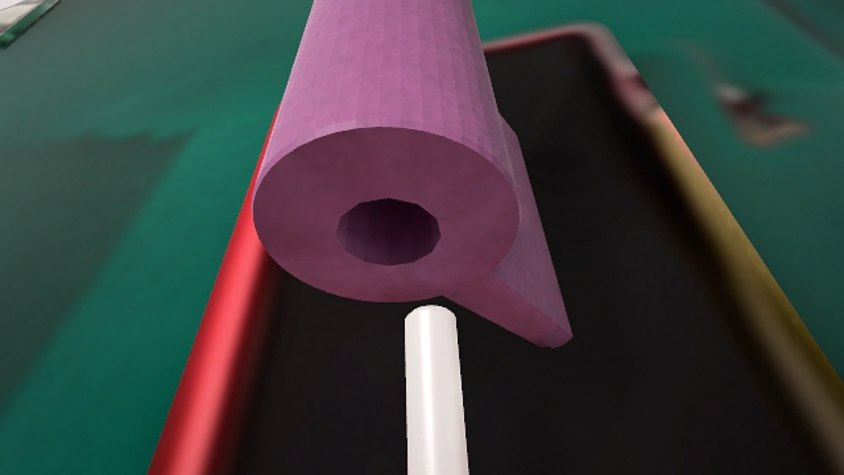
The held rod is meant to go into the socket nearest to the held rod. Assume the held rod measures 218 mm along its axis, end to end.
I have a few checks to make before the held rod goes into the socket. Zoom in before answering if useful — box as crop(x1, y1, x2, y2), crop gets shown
crop(290, 175, 590, 475)
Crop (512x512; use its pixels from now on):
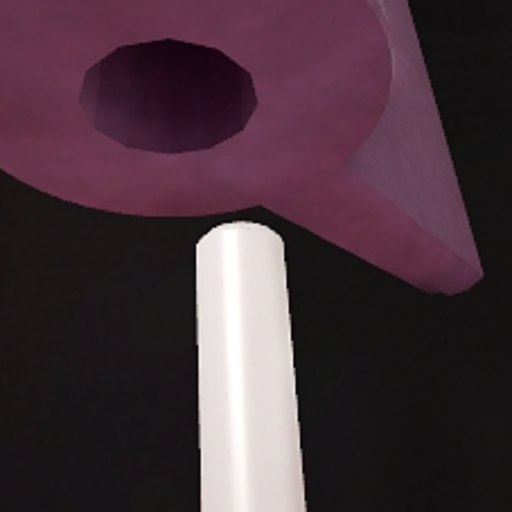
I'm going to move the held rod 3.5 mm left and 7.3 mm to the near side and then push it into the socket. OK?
No. Tilt the held rod's back end 9° to the near side, pivoting on its leading end. Then make that move, and push it straight in.
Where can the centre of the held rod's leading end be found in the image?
(239,233)
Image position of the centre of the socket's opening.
(168,102)
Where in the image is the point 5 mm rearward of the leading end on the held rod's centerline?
(244,326)
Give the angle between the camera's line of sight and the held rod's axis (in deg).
70°
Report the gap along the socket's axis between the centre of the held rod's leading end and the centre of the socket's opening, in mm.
3.2 mm
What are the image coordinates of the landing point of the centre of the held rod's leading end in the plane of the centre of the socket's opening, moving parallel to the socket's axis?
(236,183)
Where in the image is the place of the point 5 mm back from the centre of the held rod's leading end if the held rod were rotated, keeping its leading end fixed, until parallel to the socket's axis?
(243,321)
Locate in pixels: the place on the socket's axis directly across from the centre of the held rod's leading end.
(167,155)
